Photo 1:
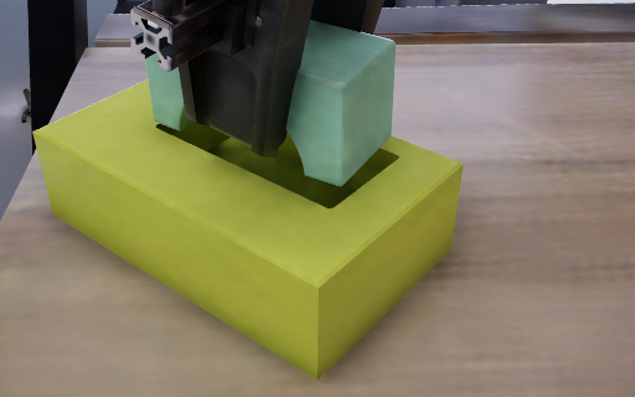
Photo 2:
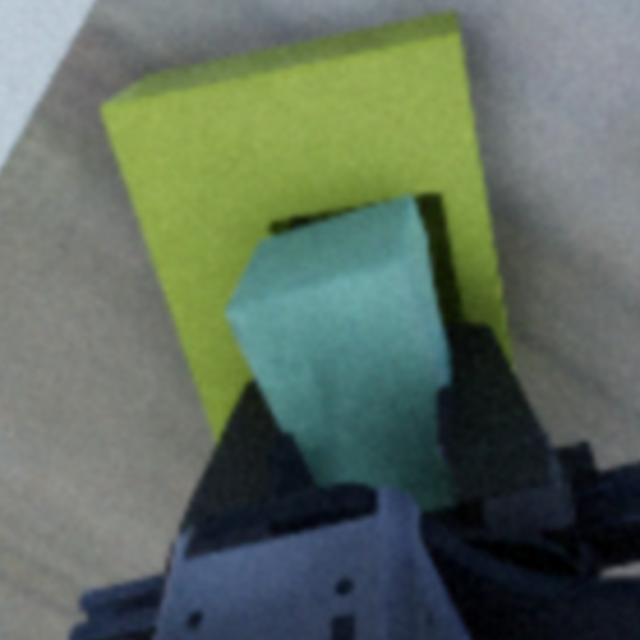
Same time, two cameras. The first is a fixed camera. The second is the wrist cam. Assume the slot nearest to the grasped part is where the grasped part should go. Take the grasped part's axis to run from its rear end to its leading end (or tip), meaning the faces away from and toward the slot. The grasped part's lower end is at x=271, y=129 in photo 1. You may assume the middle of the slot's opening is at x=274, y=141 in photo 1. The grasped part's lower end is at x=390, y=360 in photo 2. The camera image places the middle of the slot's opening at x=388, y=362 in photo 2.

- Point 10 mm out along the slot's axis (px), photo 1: x=273, y=109
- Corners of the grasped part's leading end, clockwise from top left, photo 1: x=152, y=122, x=214, y=80, x=393, y=136, x=341, y=190
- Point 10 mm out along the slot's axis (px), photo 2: x=385, y=388
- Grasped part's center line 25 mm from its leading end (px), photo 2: x=382, y=433
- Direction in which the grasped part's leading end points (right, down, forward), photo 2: [0.06, -0.48, 0.87]
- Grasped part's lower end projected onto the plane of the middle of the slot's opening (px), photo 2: x=391, y=353
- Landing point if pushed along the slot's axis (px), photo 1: x=271, y=137

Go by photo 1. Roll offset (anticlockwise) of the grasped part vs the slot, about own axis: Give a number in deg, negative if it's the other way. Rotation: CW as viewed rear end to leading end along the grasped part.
8

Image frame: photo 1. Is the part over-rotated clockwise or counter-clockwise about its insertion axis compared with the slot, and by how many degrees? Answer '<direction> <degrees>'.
counter-clockwise 8

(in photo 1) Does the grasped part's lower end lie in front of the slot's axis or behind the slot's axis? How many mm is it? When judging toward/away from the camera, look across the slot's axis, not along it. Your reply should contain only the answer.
Behind, 1.9 mm

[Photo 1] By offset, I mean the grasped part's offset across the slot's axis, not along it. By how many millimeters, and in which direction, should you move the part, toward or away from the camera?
1.9 mm toward the camera

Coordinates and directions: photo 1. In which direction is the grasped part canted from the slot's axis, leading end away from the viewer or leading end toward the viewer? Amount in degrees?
Away, 2 degrees

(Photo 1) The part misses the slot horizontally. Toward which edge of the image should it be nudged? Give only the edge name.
right

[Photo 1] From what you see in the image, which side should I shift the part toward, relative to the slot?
The right

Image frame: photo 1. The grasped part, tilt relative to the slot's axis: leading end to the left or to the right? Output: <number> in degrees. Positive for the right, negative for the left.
0
